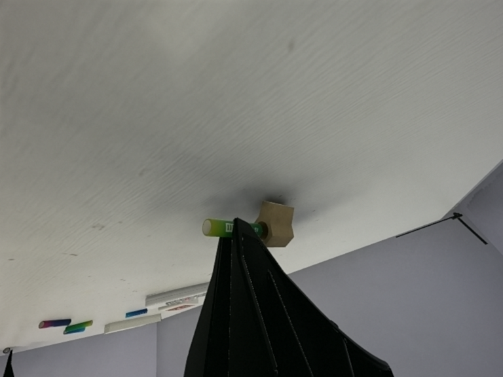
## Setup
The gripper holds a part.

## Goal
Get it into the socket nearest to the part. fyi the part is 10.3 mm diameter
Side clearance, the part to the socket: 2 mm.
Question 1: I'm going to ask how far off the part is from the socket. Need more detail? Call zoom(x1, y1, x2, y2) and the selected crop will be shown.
zoom(200, 170, 300, 270)
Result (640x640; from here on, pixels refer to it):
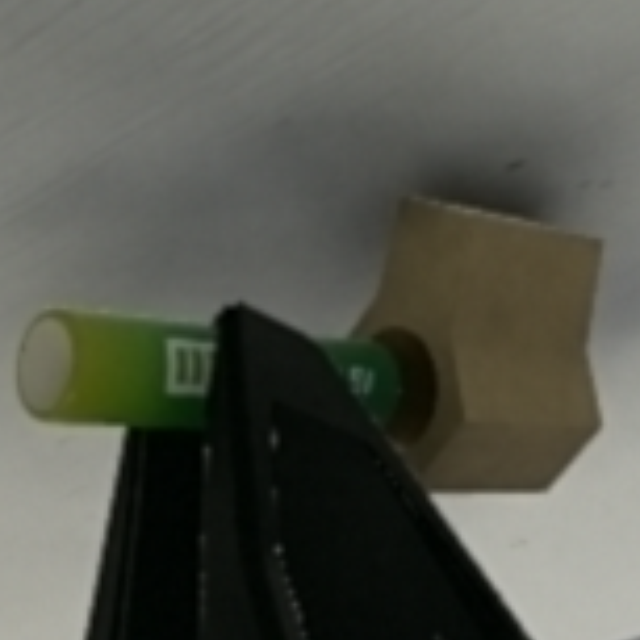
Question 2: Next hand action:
Tilt the part's back end 5 degrees away from the camera, pivoting on its leading end. Then push it straight in.
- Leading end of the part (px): (374, 386)
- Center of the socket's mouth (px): (393, 388)
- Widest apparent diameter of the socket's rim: 126 px
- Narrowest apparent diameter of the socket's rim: 86 px
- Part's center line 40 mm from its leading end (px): (85, 367)
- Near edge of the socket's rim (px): (438, 391)
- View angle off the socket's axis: 46 degrees
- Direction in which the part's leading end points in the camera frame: [0.68, 0.20, 0.70]
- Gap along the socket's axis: 3 mm
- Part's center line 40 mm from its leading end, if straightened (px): (63, 367)
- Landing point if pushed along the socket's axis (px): (395, 388)
